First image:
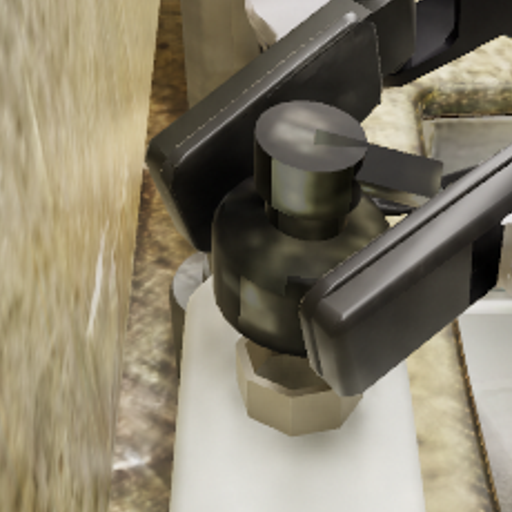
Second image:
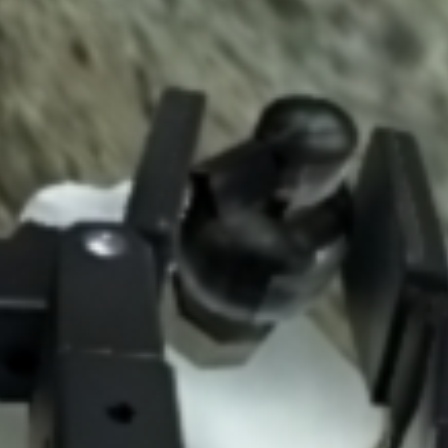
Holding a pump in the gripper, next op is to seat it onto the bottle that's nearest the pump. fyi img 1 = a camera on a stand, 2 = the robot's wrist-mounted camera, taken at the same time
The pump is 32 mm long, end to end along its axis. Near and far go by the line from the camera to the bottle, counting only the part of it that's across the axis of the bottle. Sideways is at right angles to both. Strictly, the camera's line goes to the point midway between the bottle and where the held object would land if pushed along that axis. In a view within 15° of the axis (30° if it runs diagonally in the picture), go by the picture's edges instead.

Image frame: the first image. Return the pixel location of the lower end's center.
x=299, y=296

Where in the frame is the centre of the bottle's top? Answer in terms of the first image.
x=300, y=350

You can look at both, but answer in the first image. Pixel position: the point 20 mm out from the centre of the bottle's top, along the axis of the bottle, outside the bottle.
x=300, y=248

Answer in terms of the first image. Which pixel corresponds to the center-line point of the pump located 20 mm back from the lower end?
x=306, y=196

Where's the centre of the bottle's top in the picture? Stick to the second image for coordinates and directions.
x=227, y=293

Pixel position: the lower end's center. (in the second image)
x=253, y=261

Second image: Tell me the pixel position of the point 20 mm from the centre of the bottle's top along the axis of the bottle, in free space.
x=273, y=225

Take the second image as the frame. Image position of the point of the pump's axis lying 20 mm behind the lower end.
x=288, y=177

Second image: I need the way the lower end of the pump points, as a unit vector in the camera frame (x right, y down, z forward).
[-0.26, 0.76, 0.59]

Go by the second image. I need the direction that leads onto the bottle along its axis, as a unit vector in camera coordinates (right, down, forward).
[-0.37, 0.70, 0.61]

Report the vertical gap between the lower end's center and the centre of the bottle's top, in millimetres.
10.6 mm

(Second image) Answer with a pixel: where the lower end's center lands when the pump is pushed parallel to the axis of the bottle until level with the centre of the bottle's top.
x=230, y=295

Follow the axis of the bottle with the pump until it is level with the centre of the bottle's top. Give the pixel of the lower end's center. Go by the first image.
x=299, y=347

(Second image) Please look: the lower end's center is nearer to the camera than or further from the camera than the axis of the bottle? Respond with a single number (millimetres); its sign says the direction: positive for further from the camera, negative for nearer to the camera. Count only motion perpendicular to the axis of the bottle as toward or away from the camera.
-0.1

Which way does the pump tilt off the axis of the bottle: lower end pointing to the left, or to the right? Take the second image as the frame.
Right

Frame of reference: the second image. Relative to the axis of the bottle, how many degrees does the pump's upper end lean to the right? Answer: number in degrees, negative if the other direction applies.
-7
